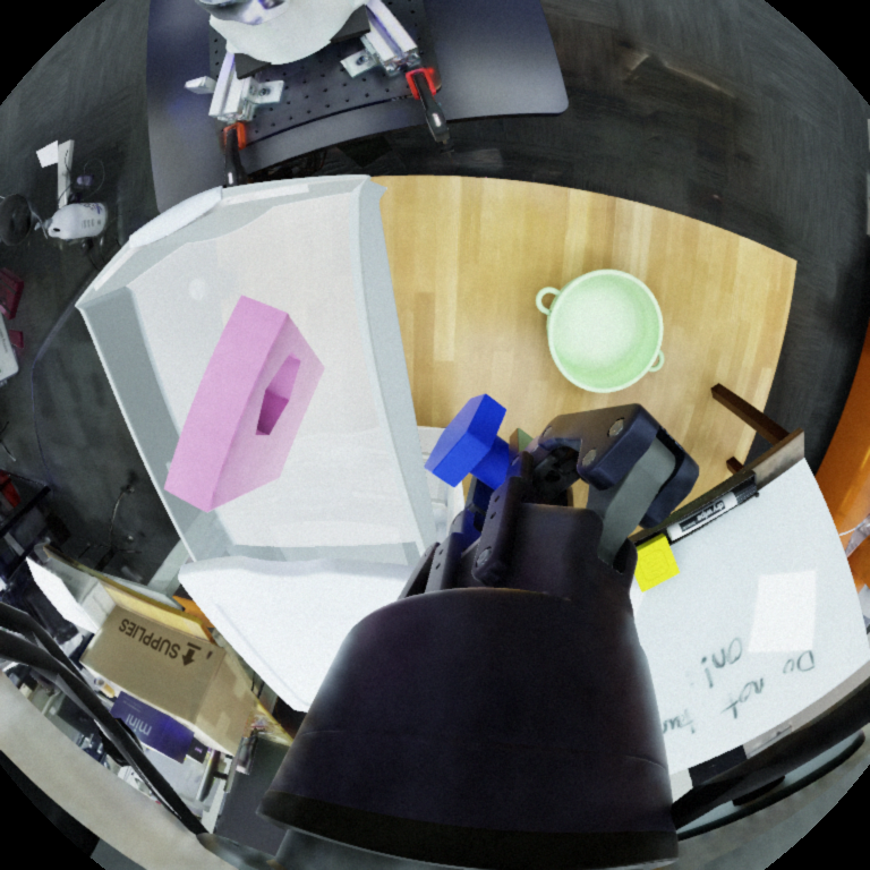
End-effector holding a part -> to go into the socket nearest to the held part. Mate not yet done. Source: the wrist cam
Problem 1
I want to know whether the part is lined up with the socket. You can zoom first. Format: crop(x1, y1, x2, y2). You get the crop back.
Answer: crop(240, 90, 610, 460)
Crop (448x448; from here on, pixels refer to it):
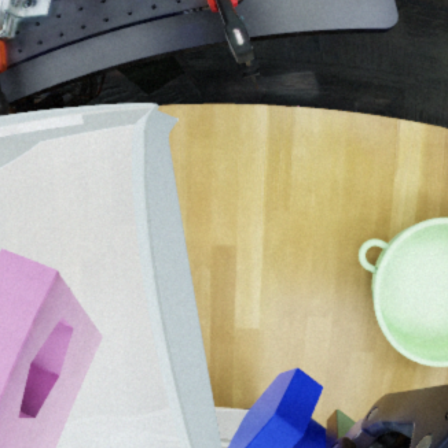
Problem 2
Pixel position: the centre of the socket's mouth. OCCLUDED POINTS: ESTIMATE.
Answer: [47, 370]
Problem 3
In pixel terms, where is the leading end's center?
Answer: [258, 414]
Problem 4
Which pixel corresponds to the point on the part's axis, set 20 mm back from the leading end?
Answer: [297, 442]
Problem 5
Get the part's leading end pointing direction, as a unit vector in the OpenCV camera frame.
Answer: [-0.81, -0.57, -0.15]
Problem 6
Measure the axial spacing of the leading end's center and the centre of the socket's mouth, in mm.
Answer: 87.5 mm
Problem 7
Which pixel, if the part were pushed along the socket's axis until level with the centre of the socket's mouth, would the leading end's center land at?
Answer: [53, 326]
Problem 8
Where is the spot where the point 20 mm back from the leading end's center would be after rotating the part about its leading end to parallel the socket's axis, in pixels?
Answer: [302, 433]
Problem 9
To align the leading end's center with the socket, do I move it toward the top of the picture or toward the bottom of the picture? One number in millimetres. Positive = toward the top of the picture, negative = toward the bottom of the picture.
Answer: -17.5
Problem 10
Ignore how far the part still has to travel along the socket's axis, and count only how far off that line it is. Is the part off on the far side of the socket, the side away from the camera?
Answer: No
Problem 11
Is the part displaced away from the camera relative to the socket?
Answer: No
